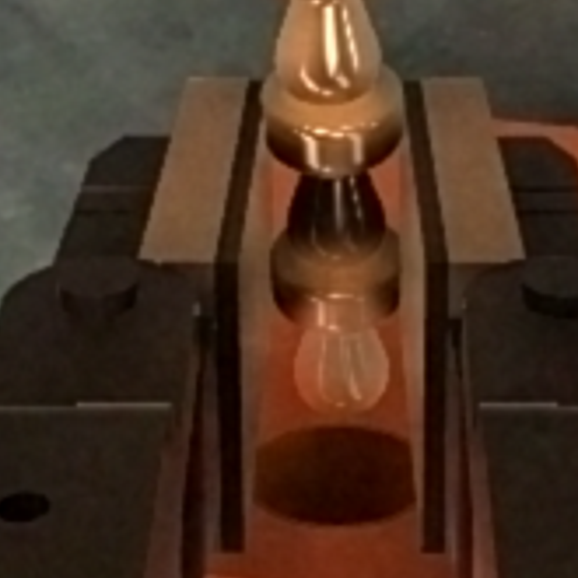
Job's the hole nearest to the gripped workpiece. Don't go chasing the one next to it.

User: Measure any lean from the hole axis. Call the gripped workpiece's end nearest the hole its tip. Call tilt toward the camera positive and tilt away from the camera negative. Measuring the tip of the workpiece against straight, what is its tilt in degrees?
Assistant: -14.2°
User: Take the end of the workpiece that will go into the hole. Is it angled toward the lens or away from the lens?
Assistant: Away from the lens
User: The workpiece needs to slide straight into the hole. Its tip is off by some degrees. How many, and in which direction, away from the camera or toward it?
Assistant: 14.2 degrees, away from the camera.
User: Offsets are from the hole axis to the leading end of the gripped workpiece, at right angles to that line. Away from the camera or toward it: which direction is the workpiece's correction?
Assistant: Toward the camera.
